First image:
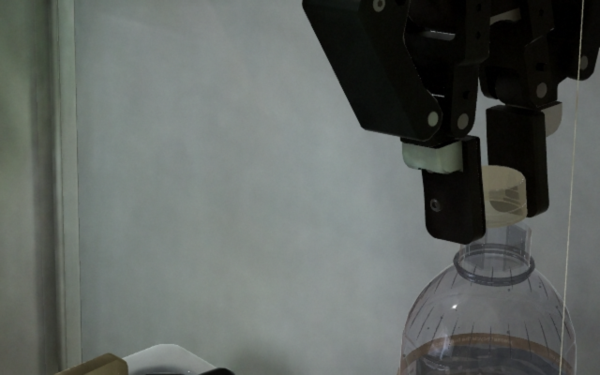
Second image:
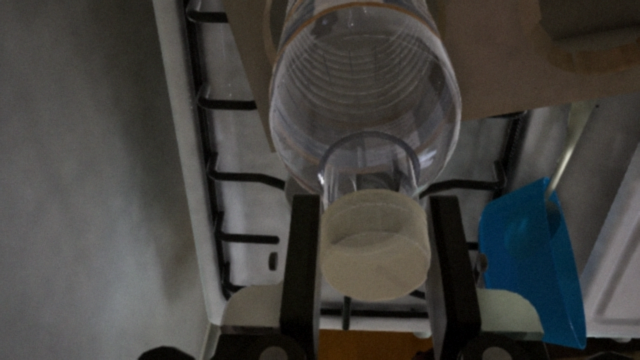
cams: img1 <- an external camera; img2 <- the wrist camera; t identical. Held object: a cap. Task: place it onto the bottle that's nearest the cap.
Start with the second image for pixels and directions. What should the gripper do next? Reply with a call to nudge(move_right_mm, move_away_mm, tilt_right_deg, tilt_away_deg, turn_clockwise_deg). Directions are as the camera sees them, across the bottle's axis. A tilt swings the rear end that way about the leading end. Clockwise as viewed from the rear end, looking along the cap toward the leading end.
nudge(-0.1, -4.1, 1, -5, 0)
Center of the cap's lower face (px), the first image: (487, 213)
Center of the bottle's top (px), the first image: (496, 233)
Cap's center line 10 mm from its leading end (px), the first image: (487, 186)
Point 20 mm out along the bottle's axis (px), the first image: (499, 181)
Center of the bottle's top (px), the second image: (370, 200)
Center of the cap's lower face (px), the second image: (373, 228)
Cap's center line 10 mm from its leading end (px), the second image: (375, 258)
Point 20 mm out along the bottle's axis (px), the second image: (375, 253)
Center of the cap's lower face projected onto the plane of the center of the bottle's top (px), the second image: (372, 212)
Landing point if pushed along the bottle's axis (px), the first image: (486, 230)

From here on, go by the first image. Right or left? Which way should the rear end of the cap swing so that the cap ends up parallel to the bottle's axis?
Right

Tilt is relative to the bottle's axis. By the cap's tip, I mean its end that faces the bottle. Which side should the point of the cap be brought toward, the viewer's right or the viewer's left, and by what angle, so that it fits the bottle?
The viewer's left, 4°

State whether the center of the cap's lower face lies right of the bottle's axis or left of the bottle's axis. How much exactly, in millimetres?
Left, 3 mm

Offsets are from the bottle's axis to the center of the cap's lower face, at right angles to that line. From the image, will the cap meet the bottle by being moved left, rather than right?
No
